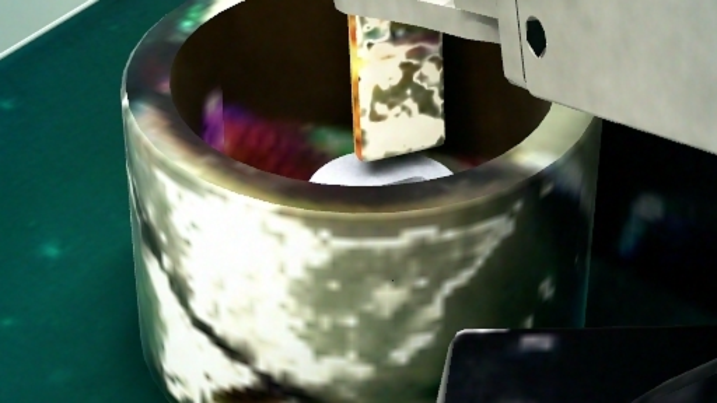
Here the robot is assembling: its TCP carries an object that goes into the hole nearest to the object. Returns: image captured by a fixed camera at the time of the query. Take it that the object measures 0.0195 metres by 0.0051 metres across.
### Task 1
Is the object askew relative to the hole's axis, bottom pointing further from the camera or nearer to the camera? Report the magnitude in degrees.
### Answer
8 deg nearer
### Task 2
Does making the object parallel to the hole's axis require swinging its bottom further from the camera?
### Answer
Yes
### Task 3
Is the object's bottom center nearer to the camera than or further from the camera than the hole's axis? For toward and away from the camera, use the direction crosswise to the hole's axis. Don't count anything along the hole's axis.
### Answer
Further
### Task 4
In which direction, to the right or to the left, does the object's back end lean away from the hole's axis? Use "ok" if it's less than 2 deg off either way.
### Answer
Left
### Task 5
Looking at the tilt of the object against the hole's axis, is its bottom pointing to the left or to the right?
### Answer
Right
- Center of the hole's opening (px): (384, 193)
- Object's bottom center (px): (400, 152)
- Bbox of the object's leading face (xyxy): [355, 139, 444, 165]
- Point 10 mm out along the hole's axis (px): (384, 153)
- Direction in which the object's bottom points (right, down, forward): [0.04, 0.88, 0.47]
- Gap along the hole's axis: 3.8 mm
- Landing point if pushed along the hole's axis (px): (399, 167)
